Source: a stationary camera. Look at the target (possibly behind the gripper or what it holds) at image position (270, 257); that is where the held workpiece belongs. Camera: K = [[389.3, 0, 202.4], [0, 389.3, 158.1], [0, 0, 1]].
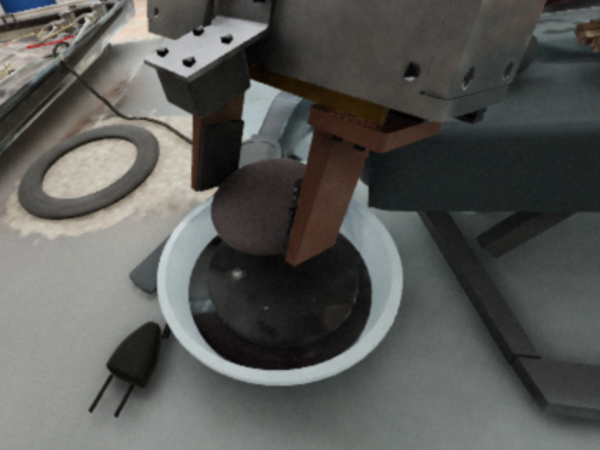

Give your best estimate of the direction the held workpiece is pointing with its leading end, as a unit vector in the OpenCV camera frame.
[0.31, 0.70, 0.64]

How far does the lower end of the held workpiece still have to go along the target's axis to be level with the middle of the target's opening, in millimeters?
14.3 mm

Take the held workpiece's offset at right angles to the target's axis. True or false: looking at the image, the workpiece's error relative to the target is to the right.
True

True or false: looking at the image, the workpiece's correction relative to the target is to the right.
False

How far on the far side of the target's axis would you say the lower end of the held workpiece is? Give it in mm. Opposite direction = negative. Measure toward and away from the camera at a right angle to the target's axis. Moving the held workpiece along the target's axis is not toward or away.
+20.3

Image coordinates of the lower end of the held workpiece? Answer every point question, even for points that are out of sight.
(268,205)

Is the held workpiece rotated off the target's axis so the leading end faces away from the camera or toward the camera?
away

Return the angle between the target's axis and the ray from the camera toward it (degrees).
39

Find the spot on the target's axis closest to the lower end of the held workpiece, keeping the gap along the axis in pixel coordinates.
(267,237)

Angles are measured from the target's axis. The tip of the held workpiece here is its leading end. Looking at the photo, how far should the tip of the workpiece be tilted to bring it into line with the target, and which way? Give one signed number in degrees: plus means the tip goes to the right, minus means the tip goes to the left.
-6°

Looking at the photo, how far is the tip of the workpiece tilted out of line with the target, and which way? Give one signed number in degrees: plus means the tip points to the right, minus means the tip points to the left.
6°

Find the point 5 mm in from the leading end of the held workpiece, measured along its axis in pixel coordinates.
(266,198)

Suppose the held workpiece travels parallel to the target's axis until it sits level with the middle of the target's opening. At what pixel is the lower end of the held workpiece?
(272,225)
